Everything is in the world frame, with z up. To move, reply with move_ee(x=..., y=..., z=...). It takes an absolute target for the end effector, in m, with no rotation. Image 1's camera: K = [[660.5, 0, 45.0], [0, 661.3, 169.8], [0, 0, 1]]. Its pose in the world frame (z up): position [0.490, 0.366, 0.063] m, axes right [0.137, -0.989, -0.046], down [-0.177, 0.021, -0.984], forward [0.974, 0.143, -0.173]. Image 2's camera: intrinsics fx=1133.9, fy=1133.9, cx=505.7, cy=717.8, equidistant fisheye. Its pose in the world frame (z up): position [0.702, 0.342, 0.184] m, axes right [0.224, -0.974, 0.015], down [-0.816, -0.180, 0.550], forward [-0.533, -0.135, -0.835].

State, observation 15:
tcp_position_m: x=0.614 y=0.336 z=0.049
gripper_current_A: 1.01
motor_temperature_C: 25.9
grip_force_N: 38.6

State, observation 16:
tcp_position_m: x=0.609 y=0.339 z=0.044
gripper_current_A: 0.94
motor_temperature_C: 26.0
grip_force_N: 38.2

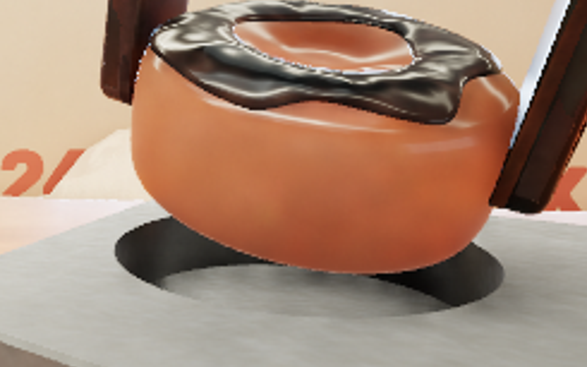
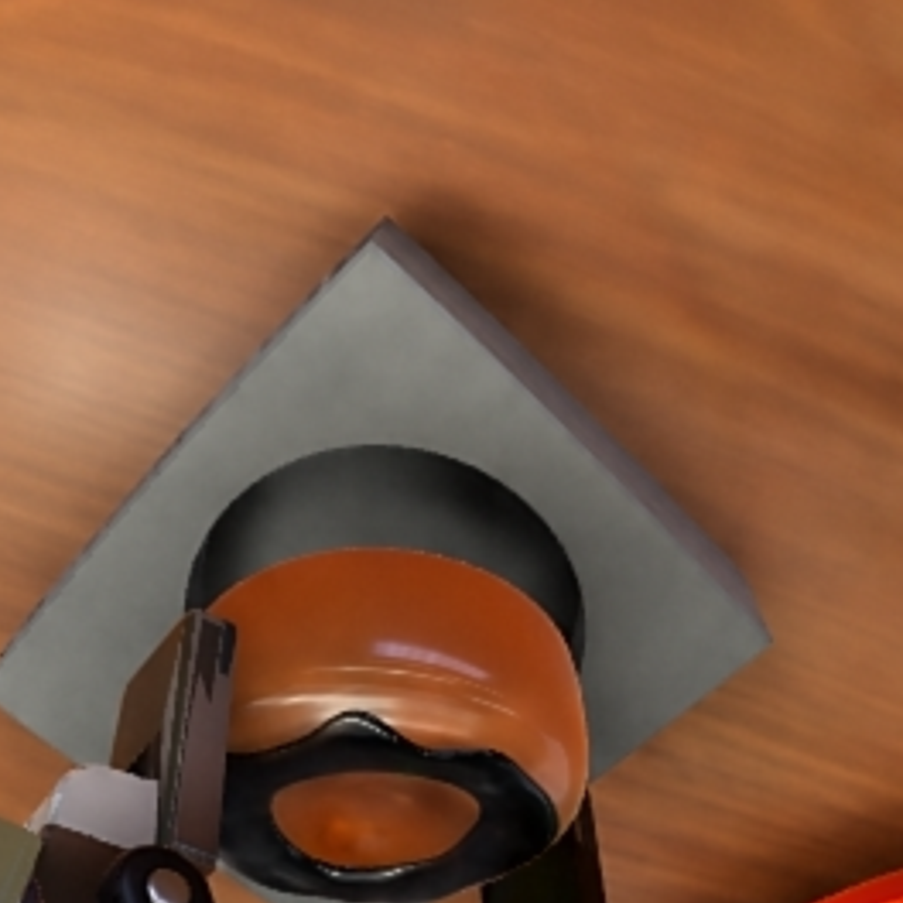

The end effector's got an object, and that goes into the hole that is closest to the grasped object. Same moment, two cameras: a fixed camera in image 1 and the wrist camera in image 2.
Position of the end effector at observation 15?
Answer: x=0.614 y=0.336 z=0.049
